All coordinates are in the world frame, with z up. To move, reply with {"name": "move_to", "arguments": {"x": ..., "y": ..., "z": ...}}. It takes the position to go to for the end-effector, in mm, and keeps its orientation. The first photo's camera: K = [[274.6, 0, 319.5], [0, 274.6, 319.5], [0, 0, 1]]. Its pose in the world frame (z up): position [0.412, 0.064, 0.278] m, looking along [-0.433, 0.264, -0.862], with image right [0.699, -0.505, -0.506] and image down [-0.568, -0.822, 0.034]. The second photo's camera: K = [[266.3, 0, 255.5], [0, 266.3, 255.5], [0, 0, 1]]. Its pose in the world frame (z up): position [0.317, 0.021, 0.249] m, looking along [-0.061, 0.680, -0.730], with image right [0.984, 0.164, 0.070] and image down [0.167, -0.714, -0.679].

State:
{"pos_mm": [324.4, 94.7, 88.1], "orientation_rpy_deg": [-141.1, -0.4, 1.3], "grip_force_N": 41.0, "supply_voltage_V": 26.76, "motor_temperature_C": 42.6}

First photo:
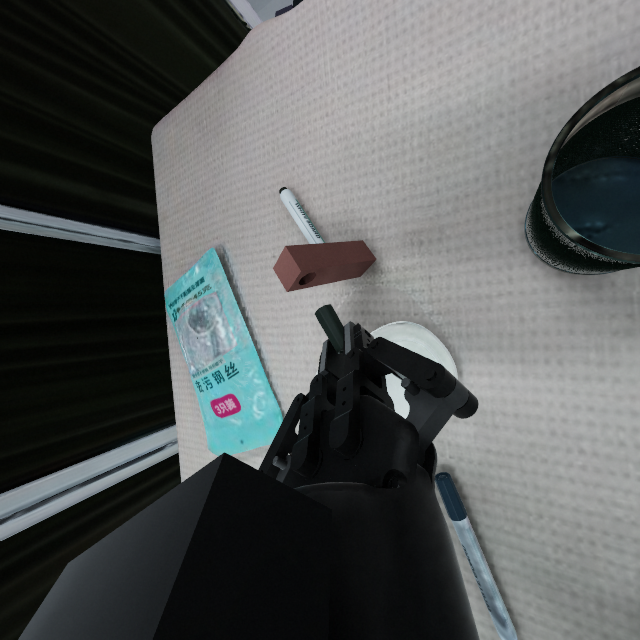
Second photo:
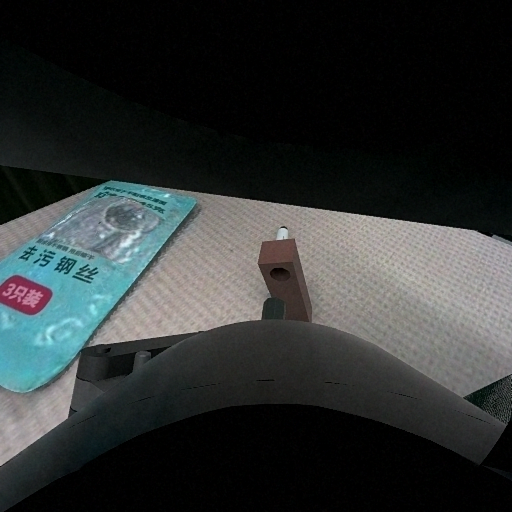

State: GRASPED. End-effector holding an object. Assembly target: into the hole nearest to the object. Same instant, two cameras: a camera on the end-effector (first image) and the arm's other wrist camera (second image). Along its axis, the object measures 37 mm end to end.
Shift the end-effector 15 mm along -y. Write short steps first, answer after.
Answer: Now at [324.4, 94.7, 88.1]
Move by [0.0, -15.0, 0.0]
x: 324.4 + 0.0 = 324.4
y: 94.7 - 15.0 = 79.7
z: 88.1 + 0.0 = 88.1
Answer: {"name": "move_to", "arguments": {"x": 324.4, "y": 79.7, "z": 88.1}}
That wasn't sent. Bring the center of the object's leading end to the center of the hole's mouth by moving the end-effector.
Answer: {"name": "move_to", "arguments": {"x": 325.5, "y": 125.9, "z": 84.4}}
